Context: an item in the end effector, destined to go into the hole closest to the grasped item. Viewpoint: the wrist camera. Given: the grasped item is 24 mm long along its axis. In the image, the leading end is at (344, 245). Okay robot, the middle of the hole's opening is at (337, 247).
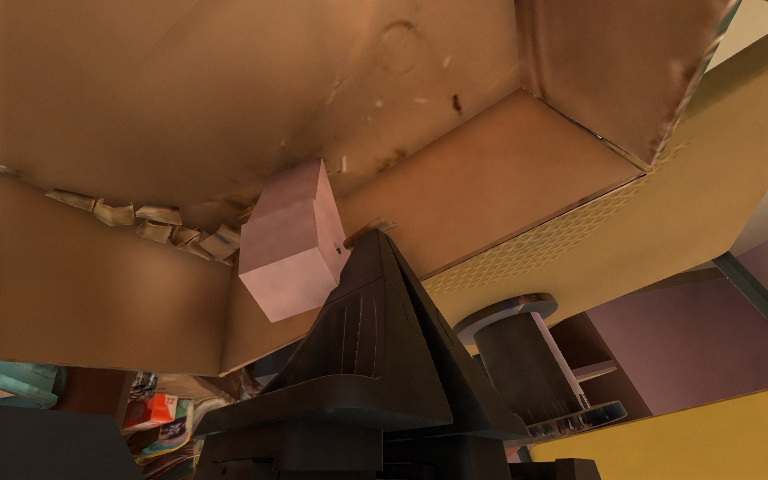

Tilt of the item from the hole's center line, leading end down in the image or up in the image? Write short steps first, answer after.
Leading end at (344, 245)
20 mm back along its center line: (386, 224)
If it were straight, that would be at (389, 229)
The difference has a component of 5.4 px up in the image
At about 2.44 px/mm, that's 5.4 / 2.44 = 2.2 mm
Its tail end leans asin(2.2 / 20) = 6° that way, so its leading end points down in the image
So: Down
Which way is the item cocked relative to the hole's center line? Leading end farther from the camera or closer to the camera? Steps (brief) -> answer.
If it were straight, the item would be seen about 77° from end-on
It's seen about 69° from end-on
Its tail end leans 77 - 69 = 8° closer to the camera, so its leading end points farther from the camera
So: Farther
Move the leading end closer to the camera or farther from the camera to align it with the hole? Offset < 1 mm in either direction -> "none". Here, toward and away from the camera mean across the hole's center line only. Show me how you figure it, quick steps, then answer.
Leading end at (344, 245), hole at (337, 247)
Gap along the axis ≈ 1.5 mm
Pushed straight in, it lands at (341, 247)
Its miss has a component of 4.3 px farther from the camera
Scale that way ≈ 0.6 px/mm
Offset = 4.3 / 0.6 = 7.2 mm
So: Closer
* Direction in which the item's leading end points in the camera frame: [-0.87, 0.43, 0.23]
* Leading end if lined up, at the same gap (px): (340, 246)
